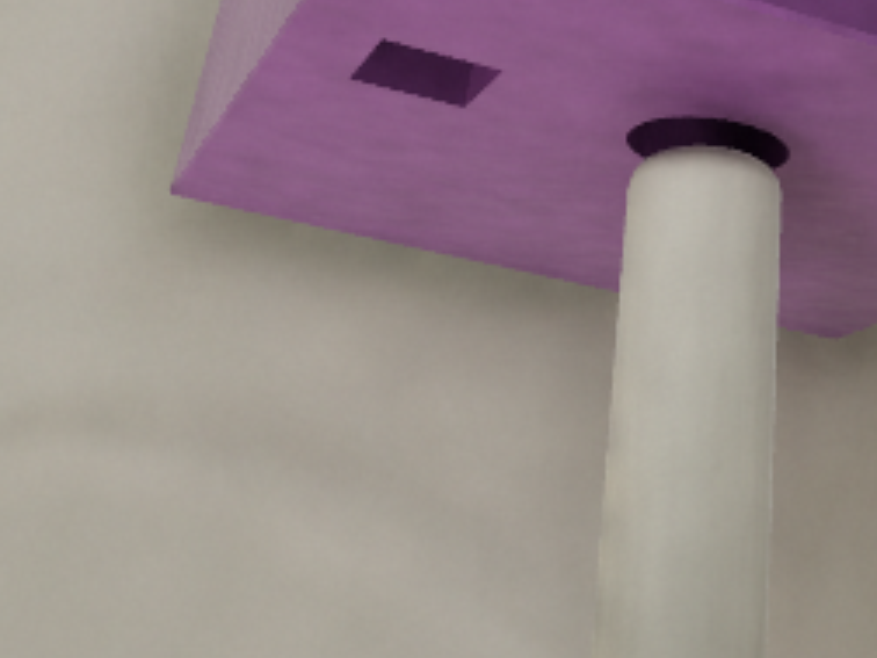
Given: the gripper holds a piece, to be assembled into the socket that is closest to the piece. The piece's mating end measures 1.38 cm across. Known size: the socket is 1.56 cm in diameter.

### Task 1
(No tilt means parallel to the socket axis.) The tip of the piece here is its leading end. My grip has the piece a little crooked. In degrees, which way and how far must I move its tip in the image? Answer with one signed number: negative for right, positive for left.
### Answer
-3°
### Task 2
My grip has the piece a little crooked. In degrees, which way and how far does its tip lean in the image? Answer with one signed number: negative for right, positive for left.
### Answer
3°
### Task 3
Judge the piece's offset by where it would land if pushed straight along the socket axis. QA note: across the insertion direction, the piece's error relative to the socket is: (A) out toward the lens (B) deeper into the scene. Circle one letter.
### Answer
A
